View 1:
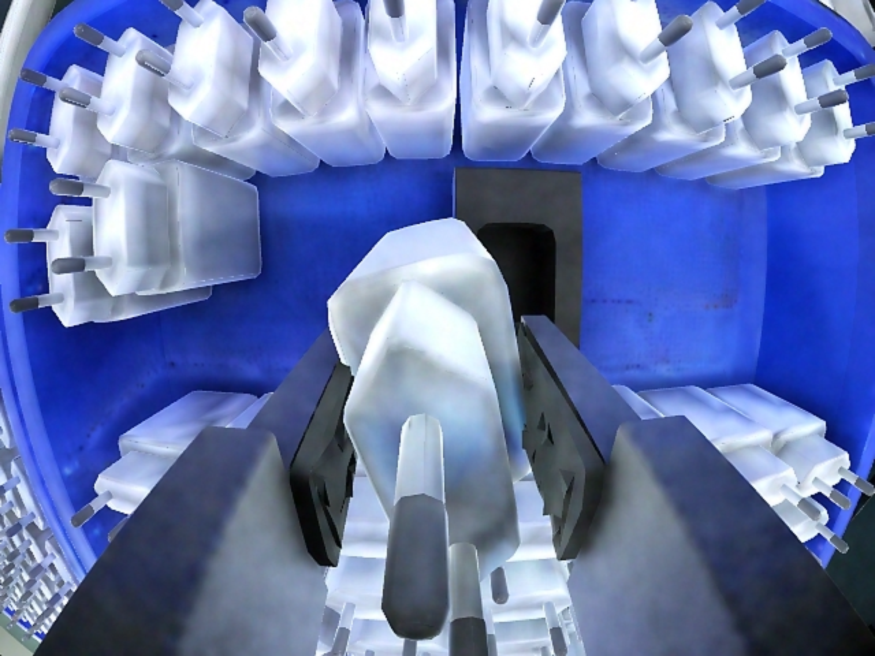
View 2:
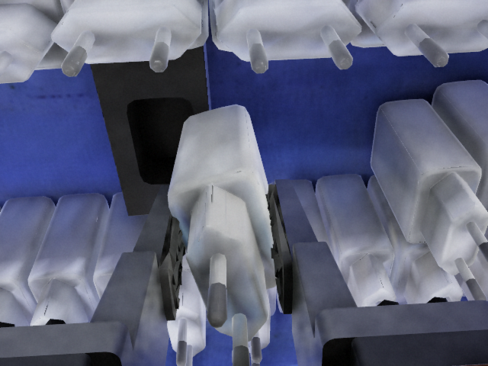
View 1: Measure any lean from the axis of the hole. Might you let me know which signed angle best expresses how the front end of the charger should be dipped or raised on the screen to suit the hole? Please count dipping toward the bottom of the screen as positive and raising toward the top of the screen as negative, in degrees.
+10°
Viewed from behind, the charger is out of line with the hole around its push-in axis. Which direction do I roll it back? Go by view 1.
Clockwise
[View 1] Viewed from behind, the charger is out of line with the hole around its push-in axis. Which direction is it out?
Counterclockwise
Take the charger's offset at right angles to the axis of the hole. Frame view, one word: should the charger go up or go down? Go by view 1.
up
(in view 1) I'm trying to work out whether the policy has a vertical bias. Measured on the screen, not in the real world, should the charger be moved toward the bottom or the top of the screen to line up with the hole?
Top
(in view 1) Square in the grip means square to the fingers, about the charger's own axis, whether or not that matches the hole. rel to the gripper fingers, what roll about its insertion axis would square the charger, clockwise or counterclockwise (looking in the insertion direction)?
clockwise
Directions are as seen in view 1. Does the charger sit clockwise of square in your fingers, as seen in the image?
No
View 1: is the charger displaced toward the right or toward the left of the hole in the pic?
toward the left
